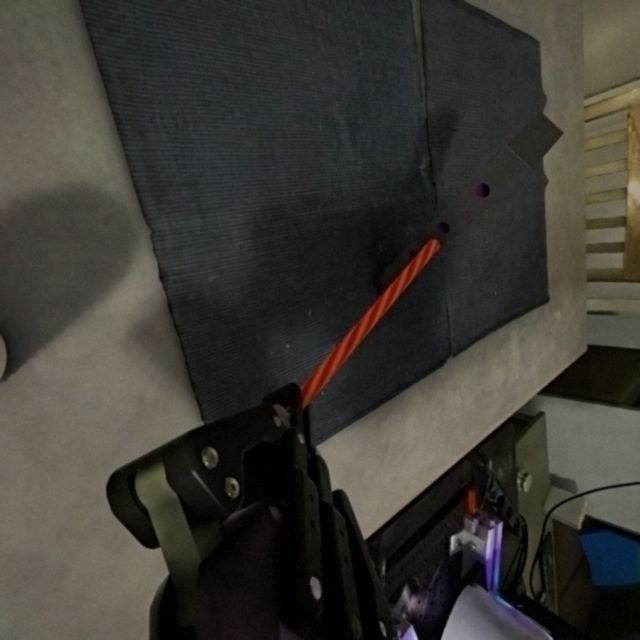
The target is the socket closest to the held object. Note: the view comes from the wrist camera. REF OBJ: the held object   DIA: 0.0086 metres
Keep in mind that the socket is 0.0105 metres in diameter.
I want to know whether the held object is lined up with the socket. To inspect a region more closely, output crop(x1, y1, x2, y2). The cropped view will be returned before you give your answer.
crop(380, 200, 480, 300)
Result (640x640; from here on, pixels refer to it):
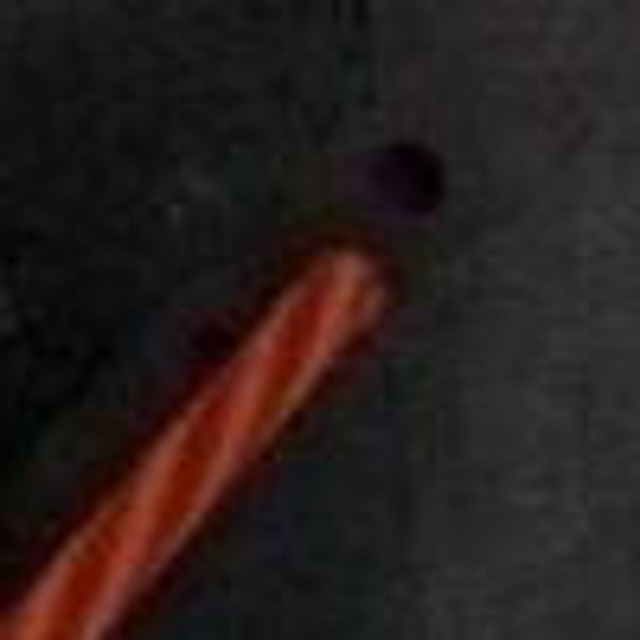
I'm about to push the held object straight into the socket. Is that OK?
Not yet. Tilt the held object's back end 3° away from the viewer, pivoting on its leading end. Move the held object 3.7 mm to the left and 3.6 mm away from the viewer. Then push it straight in.
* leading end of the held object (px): [349, 282]
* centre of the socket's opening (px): [406, 176]
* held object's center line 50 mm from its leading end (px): [136, 531]
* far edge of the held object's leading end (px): [328, 304]
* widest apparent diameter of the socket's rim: 86 px
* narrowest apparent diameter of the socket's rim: 71 px
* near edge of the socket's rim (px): [430, 150]
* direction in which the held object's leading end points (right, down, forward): [0.61, -0.63, 0.48]
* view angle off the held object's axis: 40°
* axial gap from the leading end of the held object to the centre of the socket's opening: 23.6 mm
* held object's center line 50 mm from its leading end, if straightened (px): [115, 531]
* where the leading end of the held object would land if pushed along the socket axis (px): [446, 178]
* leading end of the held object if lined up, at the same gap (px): [308, 278]
